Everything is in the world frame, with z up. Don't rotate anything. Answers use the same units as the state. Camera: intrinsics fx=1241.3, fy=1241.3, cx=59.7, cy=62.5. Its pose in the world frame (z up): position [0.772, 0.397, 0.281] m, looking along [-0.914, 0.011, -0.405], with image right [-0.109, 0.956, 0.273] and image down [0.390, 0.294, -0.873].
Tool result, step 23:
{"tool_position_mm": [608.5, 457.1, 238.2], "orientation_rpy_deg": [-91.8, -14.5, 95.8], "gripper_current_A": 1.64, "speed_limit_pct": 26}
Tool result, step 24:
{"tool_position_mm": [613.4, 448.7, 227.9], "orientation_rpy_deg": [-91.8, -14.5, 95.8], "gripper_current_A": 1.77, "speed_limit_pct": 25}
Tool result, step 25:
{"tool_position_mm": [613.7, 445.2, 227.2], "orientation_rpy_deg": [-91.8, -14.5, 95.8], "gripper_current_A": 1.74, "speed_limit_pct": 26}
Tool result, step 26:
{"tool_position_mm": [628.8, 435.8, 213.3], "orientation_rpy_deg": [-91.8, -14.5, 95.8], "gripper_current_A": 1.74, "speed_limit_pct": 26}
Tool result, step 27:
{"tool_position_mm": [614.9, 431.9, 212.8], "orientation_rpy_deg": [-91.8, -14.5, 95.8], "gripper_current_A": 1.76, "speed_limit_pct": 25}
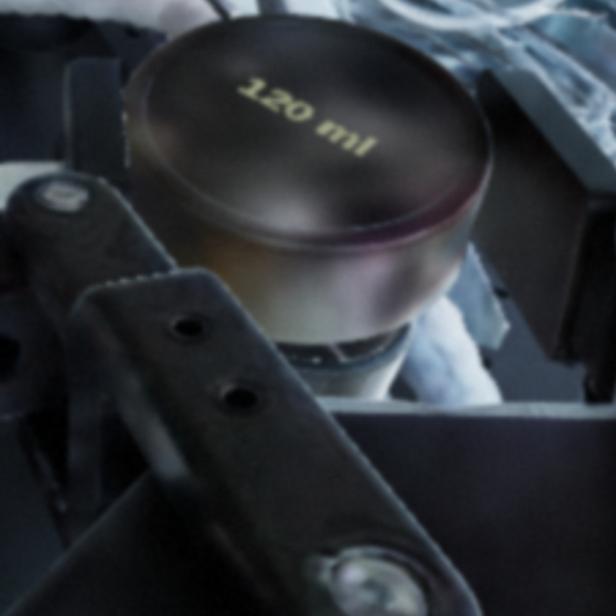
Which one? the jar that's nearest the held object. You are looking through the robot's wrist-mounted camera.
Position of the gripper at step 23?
[608.5, 457.1, 238.2]
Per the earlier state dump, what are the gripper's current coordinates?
[614.9, 431.9, 212.8]
